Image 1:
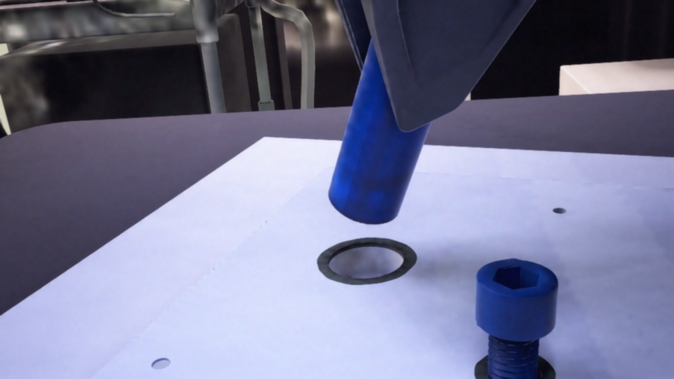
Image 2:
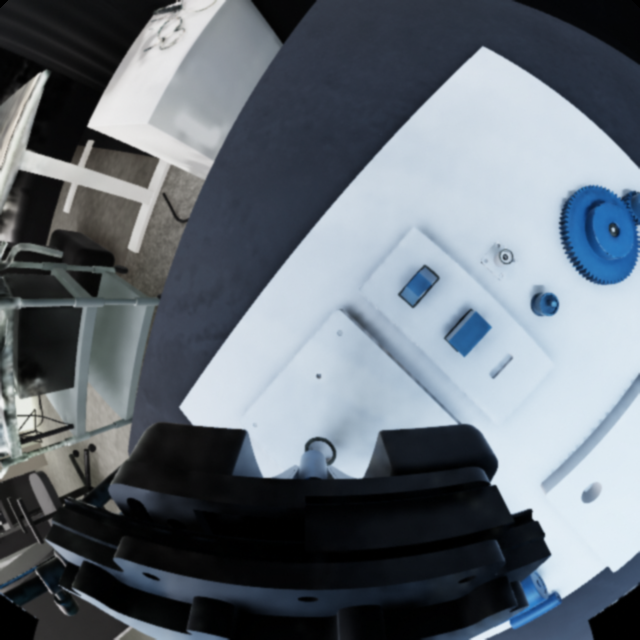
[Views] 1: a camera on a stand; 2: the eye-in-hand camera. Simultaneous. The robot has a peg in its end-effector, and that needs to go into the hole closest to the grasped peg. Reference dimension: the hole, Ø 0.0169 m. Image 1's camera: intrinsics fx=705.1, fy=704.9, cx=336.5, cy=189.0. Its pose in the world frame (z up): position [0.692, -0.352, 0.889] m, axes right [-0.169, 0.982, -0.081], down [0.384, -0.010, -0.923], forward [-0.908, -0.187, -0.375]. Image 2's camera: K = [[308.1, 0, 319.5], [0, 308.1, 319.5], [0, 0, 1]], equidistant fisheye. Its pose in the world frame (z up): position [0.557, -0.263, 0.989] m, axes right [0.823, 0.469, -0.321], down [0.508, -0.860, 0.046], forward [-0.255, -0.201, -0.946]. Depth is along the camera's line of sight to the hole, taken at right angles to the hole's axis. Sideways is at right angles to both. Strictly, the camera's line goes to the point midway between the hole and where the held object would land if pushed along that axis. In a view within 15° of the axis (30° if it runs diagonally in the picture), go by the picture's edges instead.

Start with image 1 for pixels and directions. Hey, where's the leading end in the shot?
(363, 201)
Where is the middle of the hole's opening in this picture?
(365, 259)
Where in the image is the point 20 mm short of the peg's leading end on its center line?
(388, 125)
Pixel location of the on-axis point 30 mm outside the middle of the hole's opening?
(356, 132)
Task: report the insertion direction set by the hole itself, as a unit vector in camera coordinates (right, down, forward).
[0.08, 0.92, 0.38]
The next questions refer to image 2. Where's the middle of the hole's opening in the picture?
(320, 452)
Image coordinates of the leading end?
(313, 461)
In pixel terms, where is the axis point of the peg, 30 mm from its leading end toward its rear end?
(313, 478)
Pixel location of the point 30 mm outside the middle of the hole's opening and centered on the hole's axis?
(303, 474)
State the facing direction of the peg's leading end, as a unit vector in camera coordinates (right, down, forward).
[-0.02, 0.15, 0.99]
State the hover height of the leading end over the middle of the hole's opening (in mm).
14.1 mm
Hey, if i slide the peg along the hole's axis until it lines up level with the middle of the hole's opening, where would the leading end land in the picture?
(320, 451)
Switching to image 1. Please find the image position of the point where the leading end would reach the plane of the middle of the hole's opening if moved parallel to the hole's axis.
(367, 259)
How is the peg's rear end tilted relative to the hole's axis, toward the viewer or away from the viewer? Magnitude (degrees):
toward, 15 degrees
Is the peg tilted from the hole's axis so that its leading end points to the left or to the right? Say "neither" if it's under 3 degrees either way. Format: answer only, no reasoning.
left
